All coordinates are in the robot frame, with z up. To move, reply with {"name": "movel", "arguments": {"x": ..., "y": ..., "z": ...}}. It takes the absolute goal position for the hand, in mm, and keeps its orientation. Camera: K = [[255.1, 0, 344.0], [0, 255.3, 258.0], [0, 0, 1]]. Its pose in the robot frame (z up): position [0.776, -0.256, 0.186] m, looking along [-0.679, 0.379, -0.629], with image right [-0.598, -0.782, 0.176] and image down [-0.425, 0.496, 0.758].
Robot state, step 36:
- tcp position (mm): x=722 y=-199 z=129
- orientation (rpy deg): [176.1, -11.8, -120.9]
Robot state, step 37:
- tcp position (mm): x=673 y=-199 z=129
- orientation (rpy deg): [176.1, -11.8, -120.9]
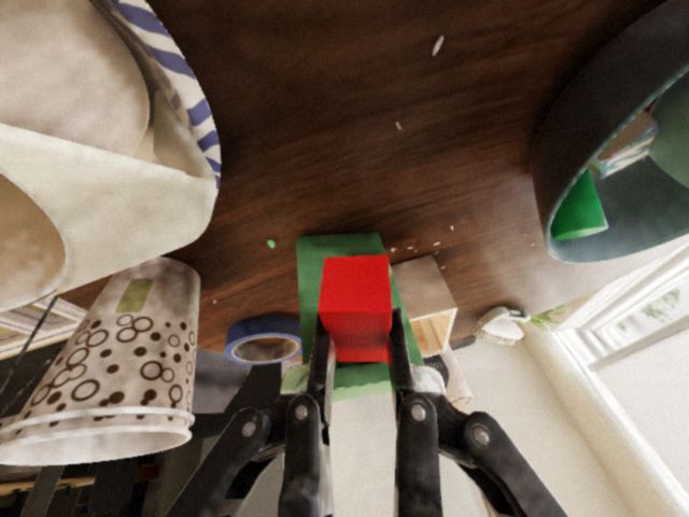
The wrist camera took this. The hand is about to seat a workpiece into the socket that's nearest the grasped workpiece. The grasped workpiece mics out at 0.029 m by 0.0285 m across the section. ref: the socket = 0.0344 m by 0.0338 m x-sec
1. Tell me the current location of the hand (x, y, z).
x=673 y=-199 z=129
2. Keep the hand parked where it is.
{"name": "movel", "arguments": {"x": 673, "y": -199, "z": 129}}
